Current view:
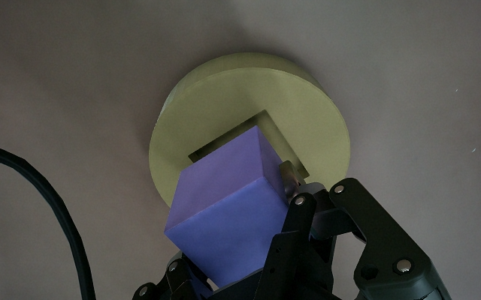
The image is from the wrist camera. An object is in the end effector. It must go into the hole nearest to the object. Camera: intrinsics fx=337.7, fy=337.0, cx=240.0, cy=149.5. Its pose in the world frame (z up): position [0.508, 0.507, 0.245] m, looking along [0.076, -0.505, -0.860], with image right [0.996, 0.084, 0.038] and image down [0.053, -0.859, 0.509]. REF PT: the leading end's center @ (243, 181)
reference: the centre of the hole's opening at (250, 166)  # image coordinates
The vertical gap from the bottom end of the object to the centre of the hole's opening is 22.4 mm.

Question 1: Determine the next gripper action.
Swing the object's tail end 3° away from the camera, pivoting on its leading end. Shift the object 6 mm right and 3 mm away from the camera. Then push it straight in.
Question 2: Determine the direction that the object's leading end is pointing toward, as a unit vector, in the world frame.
[0.03, -0.05, -1.00]
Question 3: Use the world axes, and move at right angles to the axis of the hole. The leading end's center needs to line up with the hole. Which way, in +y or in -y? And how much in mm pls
-y, 2 mm
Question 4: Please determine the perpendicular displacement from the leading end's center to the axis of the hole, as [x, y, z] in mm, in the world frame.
[6.3, -1.7, 0.0]
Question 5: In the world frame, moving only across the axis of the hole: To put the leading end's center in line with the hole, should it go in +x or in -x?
+x
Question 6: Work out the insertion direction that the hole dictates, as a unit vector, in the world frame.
[0.00, 0.00, -1.00]
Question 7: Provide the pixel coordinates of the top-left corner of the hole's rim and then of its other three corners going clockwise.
(187, 155), (265, 108), (310, 175), (238, 213)
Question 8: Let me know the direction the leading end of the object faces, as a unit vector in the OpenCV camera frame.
[-0.01, -0.46, 0.89]
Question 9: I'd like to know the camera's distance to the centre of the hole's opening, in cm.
24.9 cm
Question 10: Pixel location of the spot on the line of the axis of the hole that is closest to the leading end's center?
(252, 184)
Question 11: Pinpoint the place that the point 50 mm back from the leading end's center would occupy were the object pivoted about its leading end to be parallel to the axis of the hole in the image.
(247, 235)
